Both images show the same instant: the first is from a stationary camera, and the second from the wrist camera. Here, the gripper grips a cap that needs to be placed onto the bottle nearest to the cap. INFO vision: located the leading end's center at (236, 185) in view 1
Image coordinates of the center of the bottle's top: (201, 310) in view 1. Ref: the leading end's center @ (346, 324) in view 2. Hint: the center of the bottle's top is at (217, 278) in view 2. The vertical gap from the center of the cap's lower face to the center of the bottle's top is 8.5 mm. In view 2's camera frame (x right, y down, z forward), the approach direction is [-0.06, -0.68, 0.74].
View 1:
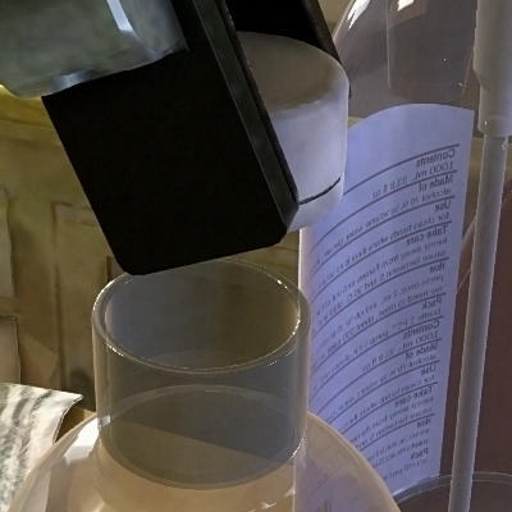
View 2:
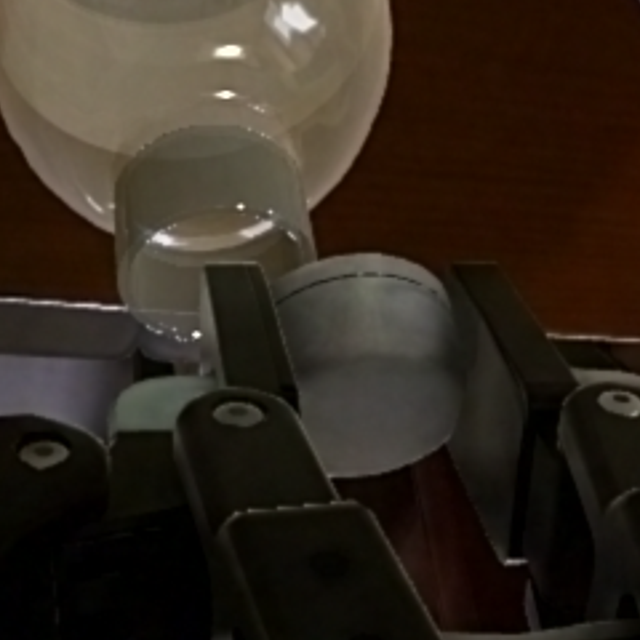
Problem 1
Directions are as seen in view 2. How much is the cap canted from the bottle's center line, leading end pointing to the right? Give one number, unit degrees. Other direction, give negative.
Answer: 0

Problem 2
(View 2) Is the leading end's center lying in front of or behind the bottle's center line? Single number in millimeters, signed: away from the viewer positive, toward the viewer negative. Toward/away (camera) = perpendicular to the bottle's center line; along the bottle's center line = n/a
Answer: 3.2

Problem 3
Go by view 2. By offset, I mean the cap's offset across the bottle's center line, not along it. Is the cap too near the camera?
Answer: No

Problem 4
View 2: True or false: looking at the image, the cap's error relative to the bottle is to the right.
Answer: True

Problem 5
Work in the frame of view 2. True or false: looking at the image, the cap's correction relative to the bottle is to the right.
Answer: False
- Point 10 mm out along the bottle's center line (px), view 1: (201, 235)
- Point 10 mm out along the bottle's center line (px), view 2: (224, 336)
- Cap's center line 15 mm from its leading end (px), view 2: (364, 418)
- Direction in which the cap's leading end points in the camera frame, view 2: [-0.06, -0.68, 0.73]
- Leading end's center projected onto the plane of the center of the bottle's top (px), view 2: (337, 276)
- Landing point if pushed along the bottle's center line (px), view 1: (235, 245)
